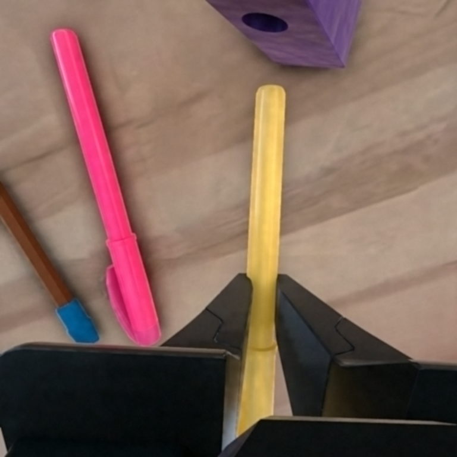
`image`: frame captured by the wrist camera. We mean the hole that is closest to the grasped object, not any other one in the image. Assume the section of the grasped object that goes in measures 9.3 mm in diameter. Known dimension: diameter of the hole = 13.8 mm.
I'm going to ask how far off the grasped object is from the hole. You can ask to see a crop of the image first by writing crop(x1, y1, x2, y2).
crop(190, 0, 420, 230)
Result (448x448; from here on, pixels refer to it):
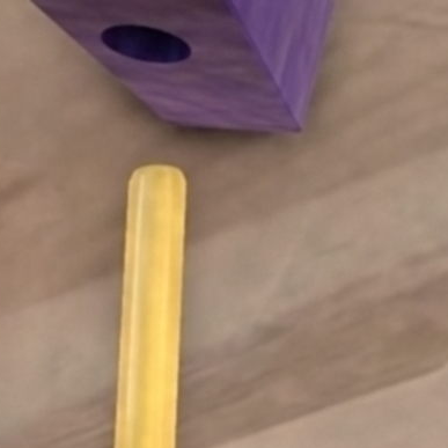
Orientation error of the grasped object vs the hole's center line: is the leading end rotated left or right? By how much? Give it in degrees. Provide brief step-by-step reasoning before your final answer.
Leading end at [157, 173]
30 mm back along its center line: [148, 360]
If it were straight, that would be at [120, 356]
The difference has a component of 27.1 px right
At about 5.9 px/mm, that's 27.1 / 5.9 = 4.6 mm
Its back end leans asin(4.6 / 30) = 9° that way, so its leading end points left
Answer: 9° left
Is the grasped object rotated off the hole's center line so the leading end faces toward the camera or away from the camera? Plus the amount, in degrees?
9° away
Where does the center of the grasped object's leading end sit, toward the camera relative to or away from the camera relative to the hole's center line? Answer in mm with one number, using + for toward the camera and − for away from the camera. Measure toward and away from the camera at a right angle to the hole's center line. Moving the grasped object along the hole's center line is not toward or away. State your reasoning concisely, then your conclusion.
Leading end at [157, 173], hole at [145, 45]
Gap along the axis ≈ 16.5 mm
Pushed straight in, it lands at [180, 60]
Its miss has a component of 8.6 px away from the camera
Scale that way ≈ 2.43 px/mm
Offset = 8.6 / 2.43 = 3.5 mm
Answer: -3.5
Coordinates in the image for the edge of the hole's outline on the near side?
[147, 26]
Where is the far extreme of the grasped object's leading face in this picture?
[155, 182]
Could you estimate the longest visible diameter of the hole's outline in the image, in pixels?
93
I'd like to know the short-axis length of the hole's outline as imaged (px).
35
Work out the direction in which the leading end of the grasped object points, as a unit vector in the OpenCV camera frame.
[0.04, -1.00, -0.09]
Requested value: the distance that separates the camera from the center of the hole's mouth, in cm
11.1 cm
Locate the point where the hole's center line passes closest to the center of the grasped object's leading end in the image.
[123, 162]
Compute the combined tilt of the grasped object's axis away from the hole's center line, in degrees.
13
